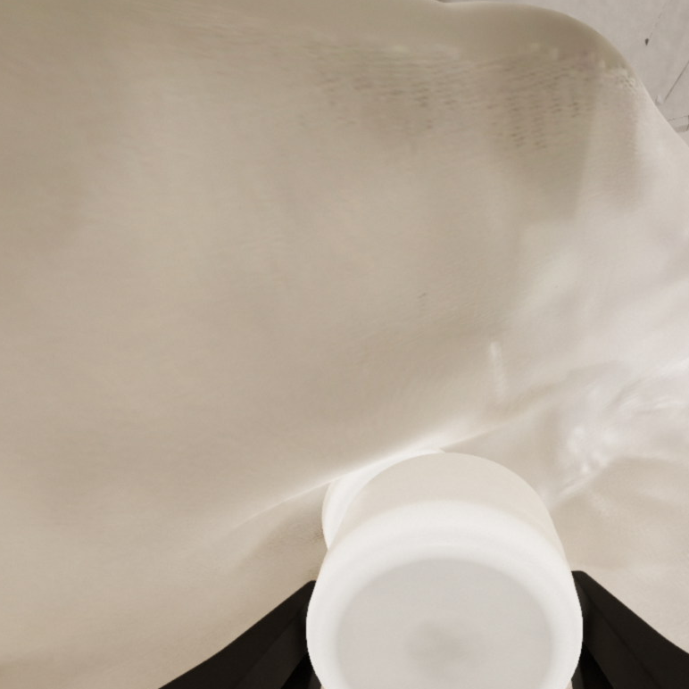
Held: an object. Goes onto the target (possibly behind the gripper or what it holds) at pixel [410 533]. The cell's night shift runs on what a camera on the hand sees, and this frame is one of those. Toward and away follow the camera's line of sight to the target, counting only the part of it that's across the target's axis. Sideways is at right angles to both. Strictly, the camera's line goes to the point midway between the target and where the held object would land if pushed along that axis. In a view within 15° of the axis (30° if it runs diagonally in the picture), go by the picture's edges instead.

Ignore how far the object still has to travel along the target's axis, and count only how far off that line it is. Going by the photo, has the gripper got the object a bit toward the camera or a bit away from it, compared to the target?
A bit toward the camera, 9.1 mm.
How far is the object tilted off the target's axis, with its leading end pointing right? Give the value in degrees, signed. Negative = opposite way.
17
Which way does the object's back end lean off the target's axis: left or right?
left
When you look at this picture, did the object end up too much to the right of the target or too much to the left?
right
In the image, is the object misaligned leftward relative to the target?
No
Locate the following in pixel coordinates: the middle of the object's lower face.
[447, 555]
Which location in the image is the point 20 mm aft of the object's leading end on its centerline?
[446, 604]
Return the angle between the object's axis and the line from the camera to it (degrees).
31
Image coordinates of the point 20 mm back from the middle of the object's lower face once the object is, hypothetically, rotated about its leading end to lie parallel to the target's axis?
[473, 596]
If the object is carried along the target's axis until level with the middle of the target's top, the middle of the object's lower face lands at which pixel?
[413, 501]
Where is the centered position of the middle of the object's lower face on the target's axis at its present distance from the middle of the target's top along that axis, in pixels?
[444, 594]
